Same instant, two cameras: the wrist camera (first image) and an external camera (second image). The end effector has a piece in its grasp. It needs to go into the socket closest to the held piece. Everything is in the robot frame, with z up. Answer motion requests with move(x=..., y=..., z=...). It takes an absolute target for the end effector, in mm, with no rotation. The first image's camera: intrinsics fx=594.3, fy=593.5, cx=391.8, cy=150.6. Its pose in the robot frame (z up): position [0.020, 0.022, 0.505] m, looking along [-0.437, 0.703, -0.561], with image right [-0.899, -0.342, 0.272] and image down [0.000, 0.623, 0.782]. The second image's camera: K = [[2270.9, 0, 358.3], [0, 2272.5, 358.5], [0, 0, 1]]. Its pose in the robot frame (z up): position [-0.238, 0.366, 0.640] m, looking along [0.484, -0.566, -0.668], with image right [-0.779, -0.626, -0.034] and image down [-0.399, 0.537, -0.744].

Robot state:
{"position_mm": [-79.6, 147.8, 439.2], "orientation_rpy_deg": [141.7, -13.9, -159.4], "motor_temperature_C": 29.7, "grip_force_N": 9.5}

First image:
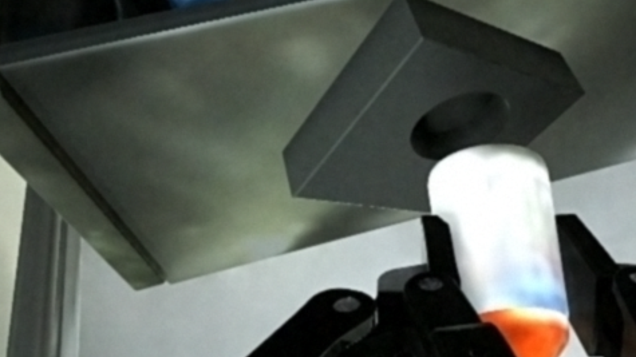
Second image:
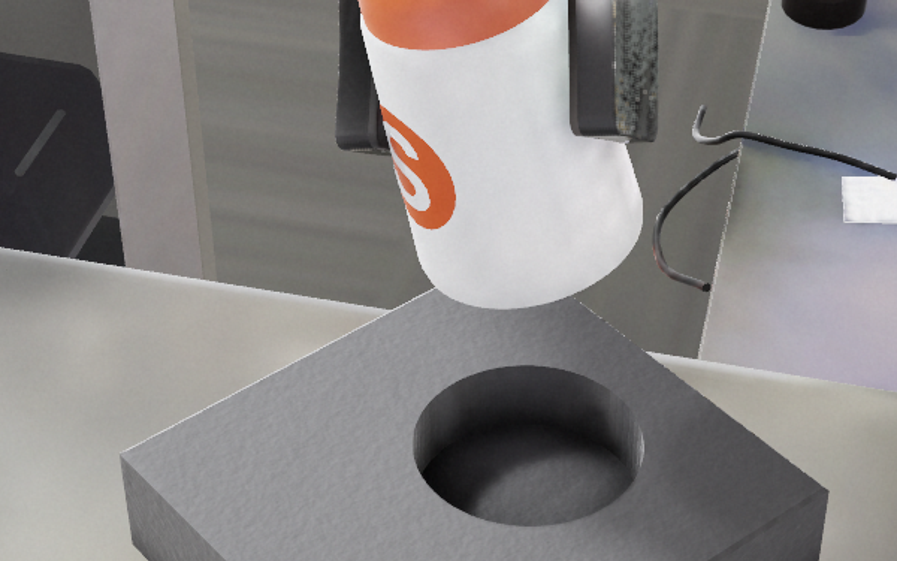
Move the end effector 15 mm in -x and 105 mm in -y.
move(x=-94.6, y=42.8, z=439.2)

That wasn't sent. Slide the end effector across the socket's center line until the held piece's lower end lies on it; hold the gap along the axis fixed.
move(x=-88.3, y=160.3, z=439.2)
